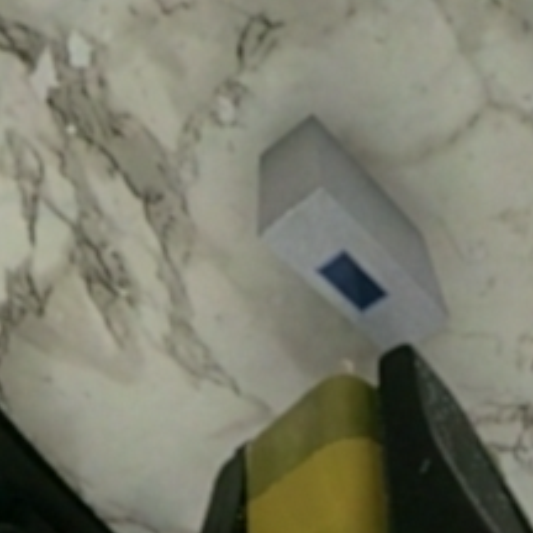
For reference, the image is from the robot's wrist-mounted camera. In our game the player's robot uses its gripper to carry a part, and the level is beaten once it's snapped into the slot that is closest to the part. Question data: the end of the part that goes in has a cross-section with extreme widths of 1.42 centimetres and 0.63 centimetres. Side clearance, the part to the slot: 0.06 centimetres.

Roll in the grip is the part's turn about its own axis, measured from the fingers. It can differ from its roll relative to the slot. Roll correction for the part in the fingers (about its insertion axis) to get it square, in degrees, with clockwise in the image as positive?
9°

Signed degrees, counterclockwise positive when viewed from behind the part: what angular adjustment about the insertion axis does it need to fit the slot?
-10

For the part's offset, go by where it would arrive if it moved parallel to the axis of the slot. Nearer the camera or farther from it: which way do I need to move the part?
Nearer the camera.

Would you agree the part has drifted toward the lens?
No
